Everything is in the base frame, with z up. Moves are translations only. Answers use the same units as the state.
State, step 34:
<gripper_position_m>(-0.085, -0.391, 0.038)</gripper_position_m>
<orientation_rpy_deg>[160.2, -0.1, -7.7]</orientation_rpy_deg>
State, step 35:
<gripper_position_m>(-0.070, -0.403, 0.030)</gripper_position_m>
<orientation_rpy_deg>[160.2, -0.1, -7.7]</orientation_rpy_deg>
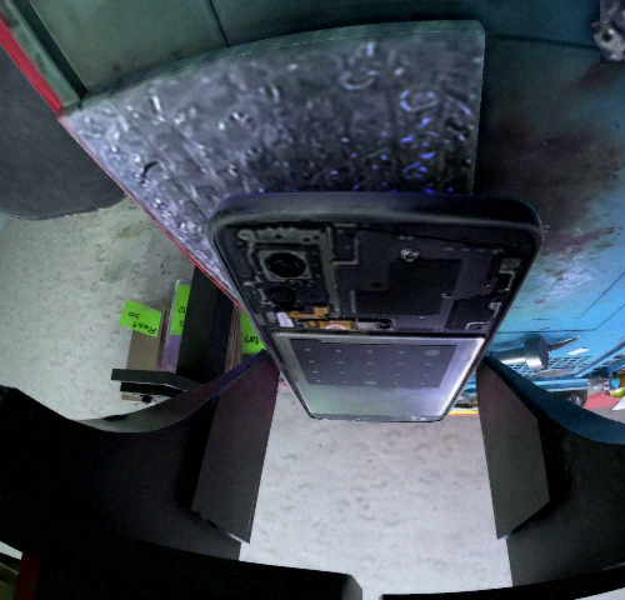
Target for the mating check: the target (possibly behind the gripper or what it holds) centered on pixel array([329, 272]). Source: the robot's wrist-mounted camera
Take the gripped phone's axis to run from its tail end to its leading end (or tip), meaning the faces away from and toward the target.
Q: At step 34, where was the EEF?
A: (-0.085, -0.391, 0.038)
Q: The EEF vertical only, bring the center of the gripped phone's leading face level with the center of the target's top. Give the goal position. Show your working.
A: Now at (-0.070, -0.403, 0.030)
Move by (0.000, 0.000, -0.021)
x: -0.070 + 0.000 = -0.070
y: -0.403 + 0.000 = -0.403
z: 0.030 - 0.021 = 0.009
Final answer: (-0.070, -0.403, 0.009)
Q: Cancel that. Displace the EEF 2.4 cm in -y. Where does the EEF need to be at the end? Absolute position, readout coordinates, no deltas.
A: (-0.070, -0.427, 0.030)
